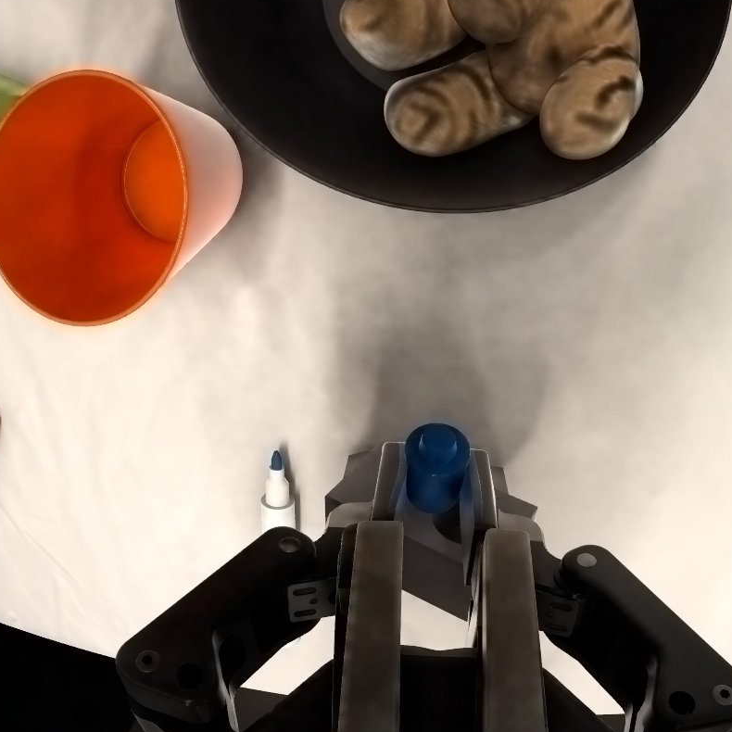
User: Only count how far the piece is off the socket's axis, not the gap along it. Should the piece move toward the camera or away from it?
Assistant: toward
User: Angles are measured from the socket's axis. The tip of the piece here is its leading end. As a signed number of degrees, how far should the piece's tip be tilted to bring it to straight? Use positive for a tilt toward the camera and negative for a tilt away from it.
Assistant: +14°
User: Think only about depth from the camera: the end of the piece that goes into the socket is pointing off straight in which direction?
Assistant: Away from the camera
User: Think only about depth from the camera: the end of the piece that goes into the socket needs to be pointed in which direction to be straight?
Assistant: Toward the camera
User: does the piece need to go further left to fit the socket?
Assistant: no
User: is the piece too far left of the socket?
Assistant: yes
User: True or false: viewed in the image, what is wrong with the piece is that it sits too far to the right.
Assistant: False
